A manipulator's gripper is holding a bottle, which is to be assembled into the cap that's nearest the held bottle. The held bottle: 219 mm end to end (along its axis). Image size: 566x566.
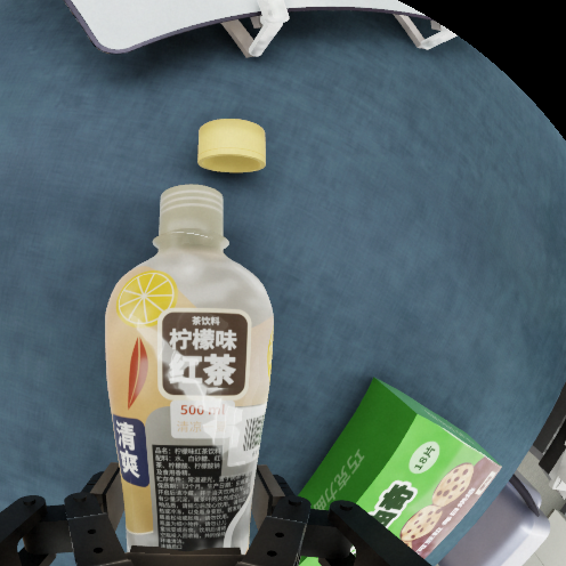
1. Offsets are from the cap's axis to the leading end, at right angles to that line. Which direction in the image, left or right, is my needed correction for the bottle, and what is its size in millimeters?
Right, 17 mm

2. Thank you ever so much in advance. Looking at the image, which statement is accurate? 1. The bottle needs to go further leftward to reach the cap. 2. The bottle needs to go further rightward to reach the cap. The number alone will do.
2

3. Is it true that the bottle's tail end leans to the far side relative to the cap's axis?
no

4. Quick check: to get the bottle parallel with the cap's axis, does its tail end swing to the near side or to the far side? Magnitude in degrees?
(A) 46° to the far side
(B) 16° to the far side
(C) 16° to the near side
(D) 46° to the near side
B

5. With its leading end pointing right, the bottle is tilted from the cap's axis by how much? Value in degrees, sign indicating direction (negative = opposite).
-1

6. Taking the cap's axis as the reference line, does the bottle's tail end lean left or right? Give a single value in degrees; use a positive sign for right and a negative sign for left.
1

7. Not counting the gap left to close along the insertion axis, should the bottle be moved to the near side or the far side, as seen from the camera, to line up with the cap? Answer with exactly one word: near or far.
far

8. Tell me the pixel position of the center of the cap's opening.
(231, 164)

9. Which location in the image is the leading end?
(191, 198)

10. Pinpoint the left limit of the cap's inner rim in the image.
(202, 163)

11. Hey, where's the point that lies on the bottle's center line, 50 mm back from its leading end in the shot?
(189, 312)

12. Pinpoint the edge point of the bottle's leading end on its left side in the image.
(160, 199)

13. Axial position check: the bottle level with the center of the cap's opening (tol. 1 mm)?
no

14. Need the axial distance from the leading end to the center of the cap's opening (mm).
21 mm

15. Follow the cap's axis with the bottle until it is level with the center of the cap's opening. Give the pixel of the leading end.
(192, 154)

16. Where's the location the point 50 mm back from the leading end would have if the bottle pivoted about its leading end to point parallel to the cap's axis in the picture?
(190, 312)
